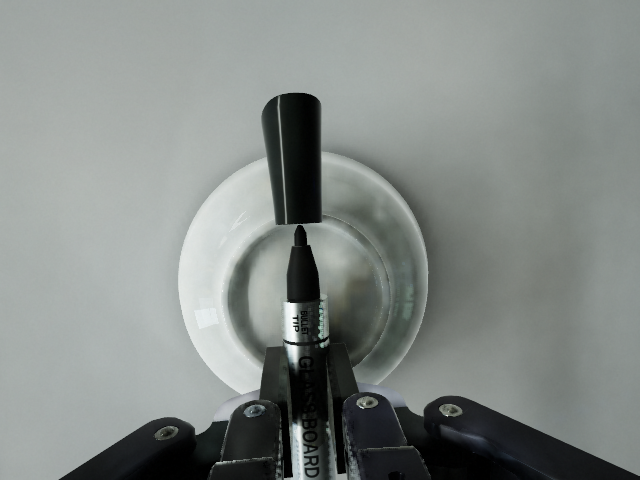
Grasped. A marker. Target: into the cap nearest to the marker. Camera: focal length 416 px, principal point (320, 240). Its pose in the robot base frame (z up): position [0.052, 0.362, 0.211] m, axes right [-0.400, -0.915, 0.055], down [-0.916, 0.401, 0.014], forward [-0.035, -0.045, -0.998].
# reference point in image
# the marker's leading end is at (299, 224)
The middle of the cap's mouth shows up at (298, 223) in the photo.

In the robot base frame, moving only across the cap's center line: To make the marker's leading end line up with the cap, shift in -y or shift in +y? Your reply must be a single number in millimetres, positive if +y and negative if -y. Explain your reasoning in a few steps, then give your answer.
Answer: Move right ≈ -0.3 mm, along [-0.35, -0.94, 0.01]
Move away from the camera ≈ 3.3 mm, along [0.01, -0.01, -1.00]
y: -0.3 × -0.94 + 3.3 × -0.01 = 0.2 mm
So: 0.2
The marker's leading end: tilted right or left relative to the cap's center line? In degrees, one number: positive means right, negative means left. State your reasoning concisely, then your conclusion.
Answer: Leading end at (299, 224)
50 mm back along its center line: (307, 375)
If it were straight, that would be at (307, 378)
The difference has a component of 0.0 px left
At about 3.06 px/mm, that's 0.0 / 3.06 = 0.0 mm
Its tail end leans asin(0.0 / 50) = 0° that way
So: 0
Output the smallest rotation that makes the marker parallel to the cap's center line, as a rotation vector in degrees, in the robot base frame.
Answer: [1, 3, 0]
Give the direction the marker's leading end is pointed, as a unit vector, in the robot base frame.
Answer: [0.93, -0.35, 0.06]
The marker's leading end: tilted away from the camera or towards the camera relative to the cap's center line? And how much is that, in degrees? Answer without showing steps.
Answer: 3° towards
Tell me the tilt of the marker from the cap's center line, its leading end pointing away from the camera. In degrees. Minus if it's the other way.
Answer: -3
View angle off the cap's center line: 89°
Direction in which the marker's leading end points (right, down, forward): [-0.05, -1.00, -0.08]
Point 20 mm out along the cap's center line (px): (302, 284)
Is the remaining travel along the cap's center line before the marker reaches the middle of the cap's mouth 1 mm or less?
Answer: Yes
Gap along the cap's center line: 0.3 mm
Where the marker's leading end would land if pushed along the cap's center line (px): (299, 223)
